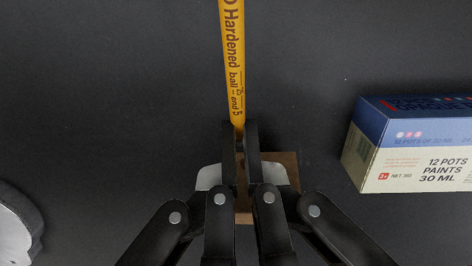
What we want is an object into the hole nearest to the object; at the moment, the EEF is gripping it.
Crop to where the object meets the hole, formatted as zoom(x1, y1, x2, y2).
zoom(210, 100, 310, 200)
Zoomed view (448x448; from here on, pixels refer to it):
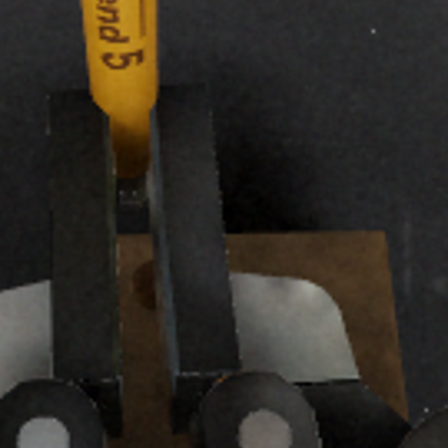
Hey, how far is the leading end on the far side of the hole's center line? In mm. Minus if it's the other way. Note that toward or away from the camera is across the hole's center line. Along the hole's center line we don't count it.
-1.6
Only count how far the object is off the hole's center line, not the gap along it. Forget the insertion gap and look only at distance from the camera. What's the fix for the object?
Move it away from the camera.
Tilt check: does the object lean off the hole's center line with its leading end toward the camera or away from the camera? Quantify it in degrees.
away, 1°
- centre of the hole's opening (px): [159, 284]
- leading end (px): [130, 197]
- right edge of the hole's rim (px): [188, 280]
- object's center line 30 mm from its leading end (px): [122, 65]
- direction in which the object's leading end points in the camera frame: [0.04, 0.54, 0.84]
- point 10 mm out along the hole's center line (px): [155, 257]
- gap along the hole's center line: 32.5 mm
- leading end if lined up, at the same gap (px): [145, 185]
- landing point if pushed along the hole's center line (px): [147, 295]
